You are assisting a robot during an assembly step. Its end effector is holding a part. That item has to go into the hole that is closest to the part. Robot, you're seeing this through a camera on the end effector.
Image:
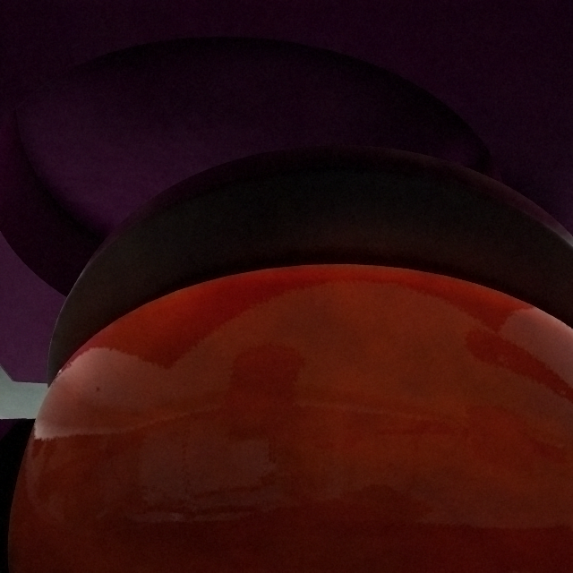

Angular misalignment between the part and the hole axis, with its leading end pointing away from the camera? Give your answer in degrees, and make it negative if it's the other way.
24

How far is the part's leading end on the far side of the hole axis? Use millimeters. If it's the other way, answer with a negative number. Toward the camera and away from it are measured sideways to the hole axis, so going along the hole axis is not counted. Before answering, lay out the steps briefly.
Leading end at x=332, y=397, hole at x=249, y=247
Gap along the axis ≈ 23.7 mm
Pushed straight in, it lands at x=331, y=251
Its miss has a component of 1.1 px away from the camera
Scale that way ≈ 3.68 px/mm
Offset = 1.1 / 3.68 = 0.3 mm
Final answer: 0.3

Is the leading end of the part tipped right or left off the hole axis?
right

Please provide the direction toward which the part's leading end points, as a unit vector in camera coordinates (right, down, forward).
[0.06, -0.58, 0.81]

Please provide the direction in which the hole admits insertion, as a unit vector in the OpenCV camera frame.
[0.03, -0.86, 0.51]

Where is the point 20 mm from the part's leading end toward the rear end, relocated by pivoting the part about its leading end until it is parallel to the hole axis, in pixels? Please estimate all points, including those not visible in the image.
x=333, y=560
